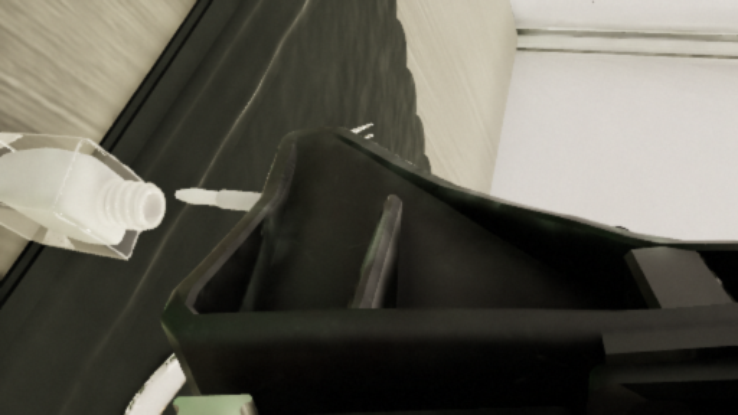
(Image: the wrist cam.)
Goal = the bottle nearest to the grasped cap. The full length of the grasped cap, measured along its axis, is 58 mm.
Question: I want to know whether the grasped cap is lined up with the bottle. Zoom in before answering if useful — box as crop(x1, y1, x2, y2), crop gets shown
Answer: crop(110, 100, 270, 260)
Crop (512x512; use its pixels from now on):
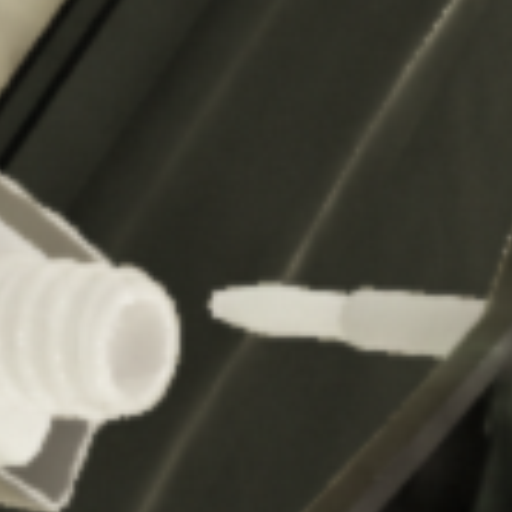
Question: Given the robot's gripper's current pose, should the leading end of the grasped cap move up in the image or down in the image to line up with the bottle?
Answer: down
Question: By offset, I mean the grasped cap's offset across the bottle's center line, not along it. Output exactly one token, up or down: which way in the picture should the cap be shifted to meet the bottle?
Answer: down
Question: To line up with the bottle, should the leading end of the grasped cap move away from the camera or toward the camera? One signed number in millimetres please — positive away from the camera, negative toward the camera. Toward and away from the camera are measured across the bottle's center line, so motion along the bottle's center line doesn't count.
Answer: -1.9
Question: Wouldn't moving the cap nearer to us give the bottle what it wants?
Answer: Yes
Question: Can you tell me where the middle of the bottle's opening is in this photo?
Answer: x=139, y=347
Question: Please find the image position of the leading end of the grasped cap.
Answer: x=219, y=304
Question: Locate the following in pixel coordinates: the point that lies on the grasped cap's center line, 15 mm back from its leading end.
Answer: x=394, y=321
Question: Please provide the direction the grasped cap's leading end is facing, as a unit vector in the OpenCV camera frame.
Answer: [-0.93, -0.09, 0.35]
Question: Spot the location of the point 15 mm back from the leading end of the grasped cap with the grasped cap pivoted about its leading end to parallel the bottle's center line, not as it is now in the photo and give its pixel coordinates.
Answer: x=394, y=325
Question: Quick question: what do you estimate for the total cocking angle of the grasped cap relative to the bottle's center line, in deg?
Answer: 1 degree
